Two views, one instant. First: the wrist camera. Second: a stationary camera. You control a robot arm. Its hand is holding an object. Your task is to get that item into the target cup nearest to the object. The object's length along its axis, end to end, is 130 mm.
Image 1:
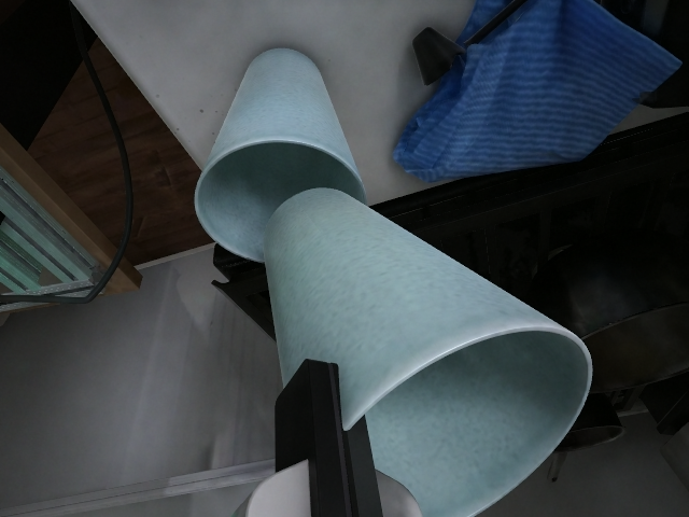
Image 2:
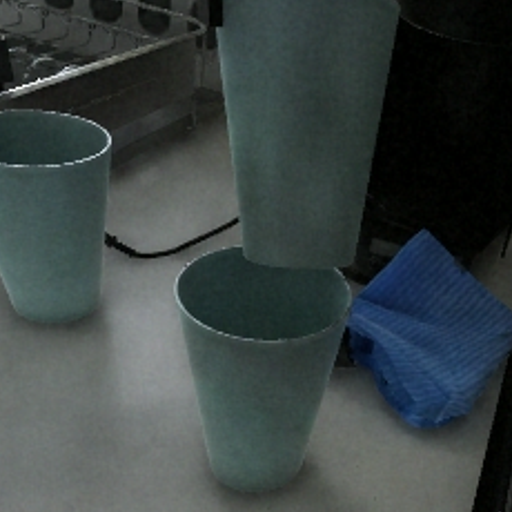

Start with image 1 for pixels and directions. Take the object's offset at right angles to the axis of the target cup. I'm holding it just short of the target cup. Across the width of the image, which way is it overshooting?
To the right.
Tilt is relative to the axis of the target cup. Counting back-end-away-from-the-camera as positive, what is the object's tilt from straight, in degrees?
-19 degrees
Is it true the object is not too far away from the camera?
No
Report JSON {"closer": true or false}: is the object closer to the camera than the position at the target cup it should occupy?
{"closer": false}
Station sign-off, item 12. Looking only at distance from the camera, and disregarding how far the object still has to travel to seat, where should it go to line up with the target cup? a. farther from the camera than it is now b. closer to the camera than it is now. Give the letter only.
b
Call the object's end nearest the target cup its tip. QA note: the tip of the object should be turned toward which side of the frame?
Right
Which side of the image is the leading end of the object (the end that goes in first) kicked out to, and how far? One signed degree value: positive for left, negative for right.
15°
